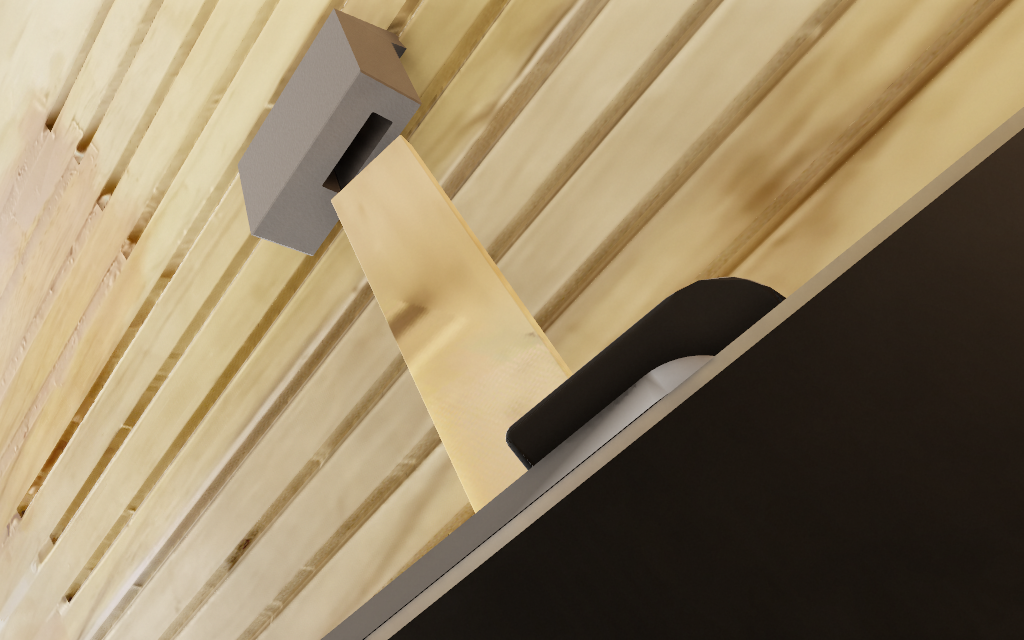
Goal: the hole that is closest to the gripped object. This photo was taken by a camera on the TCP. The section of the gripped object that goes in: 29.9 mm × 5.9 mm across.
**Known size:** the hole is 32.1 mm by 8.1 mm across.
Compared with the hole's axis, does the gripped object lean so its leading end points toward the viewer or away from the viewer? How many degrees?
7° away
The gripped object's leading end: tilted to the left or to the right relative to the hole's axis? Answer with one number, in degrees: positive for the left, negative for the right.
5
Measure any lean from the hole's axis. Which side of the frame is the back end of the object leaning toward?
Right
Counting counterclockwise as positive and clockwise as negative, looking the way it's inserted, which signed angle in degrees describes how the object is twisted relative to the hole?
-15°
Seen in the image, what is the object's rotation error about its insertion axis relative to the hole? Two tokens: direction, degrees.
clockwise 15
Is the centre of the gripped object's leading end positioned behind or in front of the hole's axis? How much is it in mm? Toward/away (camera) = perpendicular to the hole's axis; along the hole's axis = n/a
7.4 mm in front
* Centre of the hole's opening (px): (356, 154)
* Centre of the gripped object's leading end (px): (371, 172)
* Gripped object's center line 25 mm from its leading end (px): (393, 211)
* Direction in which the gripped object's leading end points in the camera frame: [-0.38, -0.58, 0.72]
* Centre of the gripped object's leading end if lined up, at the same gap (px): (371, 193)
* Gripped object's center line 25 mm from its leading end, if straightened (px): (390, 222)
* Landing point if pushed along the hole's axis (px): (356, 134)
